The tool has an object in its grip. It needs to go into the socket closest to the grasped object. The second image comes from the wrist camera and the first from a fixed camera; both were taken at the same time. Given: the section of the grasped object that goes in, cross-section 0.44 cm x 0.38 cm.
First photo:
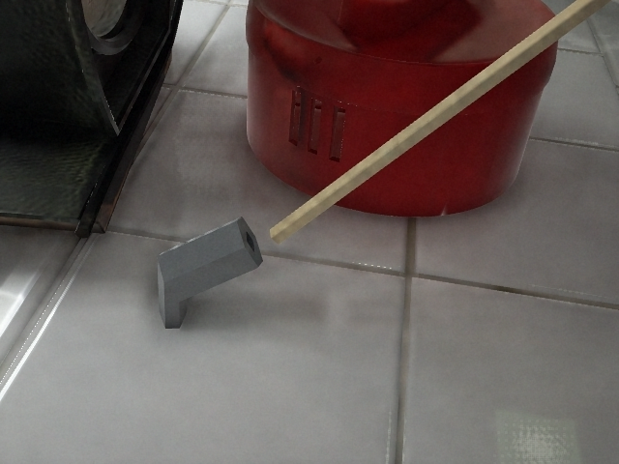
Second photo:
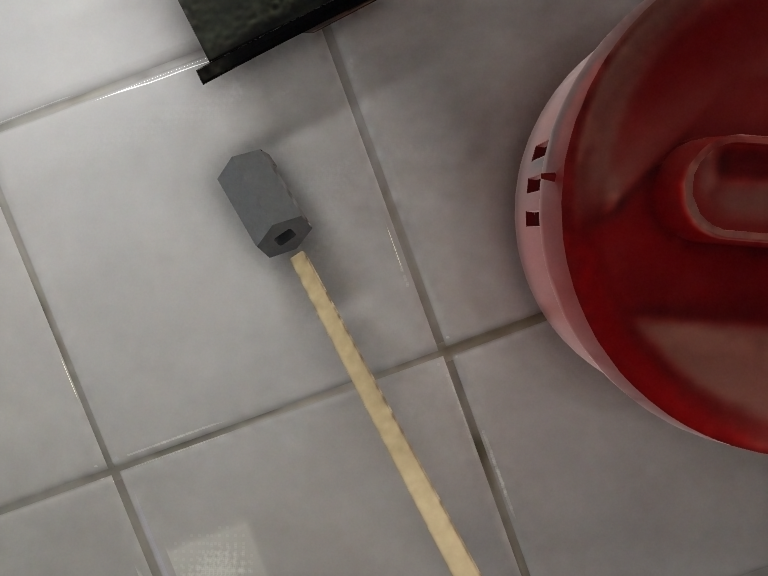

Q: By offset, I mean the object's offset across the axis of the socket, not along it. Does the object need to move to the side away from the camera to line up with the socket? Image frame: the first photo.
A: No
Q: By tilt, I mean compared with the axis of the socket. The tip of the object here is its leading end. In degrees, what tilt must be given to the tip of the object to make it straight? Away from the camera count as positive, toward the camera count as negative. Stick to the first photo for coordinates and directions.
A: -9°
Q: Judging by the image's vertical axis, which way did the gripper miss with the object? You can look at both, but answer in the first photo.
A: Down
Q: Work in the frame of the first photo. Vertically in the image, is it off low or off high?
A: Low
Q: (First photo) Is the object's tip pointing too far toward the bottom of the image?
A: Yes
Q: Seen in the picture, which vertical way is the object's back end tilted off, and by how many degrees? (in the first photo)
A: Up, 12°
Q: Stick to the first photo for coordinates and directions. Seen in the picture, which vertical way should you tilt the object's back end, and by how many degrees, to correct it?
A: Down, 12°
